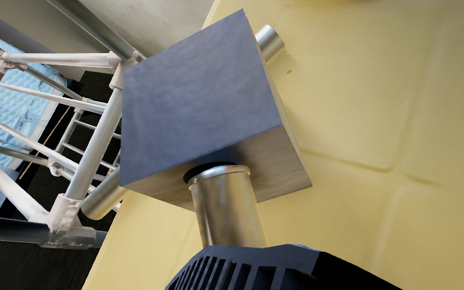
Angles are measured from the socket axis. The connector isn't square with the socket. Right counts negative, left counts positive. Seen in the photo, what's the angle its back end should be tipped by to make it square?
4°
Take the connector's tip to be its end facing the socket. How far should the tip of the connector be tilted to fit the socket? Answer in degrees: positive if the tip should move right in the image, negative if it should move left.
+4°
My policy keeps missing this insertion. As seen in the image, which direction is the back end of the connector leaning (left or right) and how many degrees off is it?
Right, 4 degrees
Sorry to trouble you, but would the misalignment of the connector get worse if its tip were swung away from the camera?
No
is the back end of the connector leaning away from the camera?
yes
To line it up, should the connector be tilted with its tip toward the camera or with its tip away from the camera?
Tilt it 11° with its tip away from the camera.
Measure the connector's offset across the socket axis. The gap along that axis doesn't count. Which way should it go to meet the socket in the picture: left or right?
Left
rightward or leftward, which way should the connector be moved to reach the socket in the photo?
leftward
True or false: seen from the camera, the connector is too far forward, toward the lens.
True
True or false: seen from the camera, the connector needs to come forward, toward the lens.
False
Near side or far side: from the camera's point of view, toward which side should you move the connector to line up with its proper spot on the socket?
Far side
